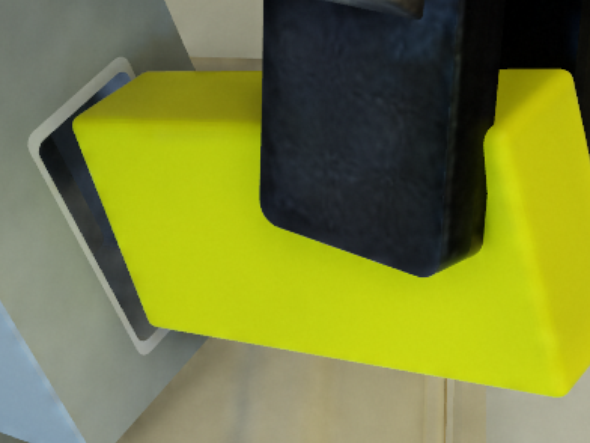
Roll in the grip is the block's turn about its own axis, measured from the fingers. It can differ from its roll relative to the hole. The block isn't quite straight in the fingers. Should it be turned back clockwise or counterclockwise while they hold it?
It should be turned back clockwise, 15 degrees.
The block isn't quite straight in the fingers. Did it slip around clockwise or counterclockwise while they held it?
It slipped around counterclockwise, 15 degrees.
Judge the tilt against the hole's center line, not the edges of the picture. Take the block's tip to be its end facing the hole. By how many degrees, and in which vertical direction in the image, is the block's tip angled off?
3° down
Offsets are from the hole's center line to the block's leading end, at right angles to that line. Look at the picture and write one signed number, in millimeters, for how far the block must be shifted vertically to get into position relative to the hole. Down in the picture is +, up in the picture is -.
+1.5 mm
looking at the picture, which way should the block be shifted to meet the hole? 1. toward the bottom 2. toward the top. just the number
1
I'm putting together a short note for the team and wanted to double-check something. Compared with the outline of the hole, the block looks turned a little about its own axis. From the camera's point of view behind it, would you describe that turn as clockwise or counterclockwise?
Clockwise
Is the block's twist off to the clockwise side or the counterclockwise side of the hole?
clockwise
